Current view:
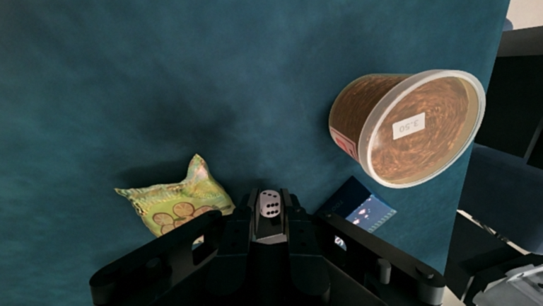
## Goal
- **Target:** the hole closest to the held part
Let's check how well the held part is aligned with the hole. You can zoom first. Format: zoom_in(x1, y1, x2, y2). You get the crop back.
zoom_in(220, 170, 320, 270)
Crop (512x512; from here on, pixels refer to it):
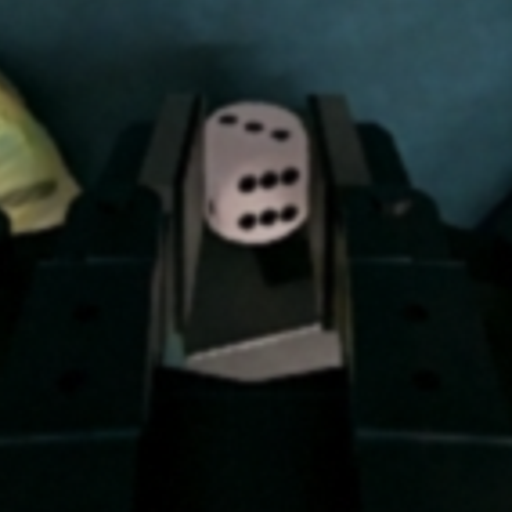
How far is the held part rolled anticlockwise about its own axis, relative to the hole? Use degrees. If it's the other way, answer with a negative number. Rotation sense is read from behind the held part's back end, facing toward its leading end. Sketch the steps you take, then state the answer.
Across its leading end, its midline runs from (206, 221) to (298, 203)
Matched to the hole, that would run from (206, 220) to (298, 204)
So it's rolled about 2° anticlockwise
Final answer: 2
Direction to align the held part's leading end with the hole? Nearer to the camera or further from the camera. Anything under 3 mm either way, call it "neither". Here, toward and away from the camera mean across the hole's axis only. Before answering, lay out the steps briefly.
Leading end at (253, 212), hole at (299, 238)
Gap along the axis ≈ 10.4 mm
Pushed straight in, it lands at (253, 253)
Its miss has a component of 15.7 px nearer to the camera
Scale that way ≈ 4.13 px/mm
Offset = 15.7 / 4.13 = 3.8 mm
Final answer: further
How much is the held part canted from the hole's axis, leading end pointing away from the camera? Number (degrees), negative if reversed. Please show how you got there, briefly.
If it were straight, the held part would be seen about 45° from end-on
It's seen about 53° from end-on
Its back end leans 53 - 45 = 8° further from the camera, so its leading end points nearer to the camera
Final answer: -8
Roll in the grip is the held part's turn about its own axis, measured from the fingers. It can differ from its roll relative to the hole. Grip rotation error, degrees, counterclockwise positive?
+18°
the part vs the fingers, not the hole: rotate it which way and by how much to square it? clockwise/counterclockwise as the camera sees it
clockwise, 18°
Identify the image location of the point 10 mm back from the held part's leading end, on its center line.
(253, 165)
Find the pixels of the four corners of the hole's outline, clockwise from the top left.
(240, 213), (328, 195), (361, 266), (266, 288)
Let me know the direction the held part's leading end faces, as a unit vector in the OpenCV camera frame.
[-0.01, 0.95, 0.30]
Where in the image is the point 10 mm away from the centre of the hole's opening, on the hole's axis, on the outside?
(300, 200)
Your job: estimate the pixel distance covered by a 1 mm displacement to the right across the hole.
5.2
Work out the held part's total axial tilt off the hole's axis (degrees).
9
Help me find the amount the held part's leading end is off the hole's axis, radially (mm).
9.6
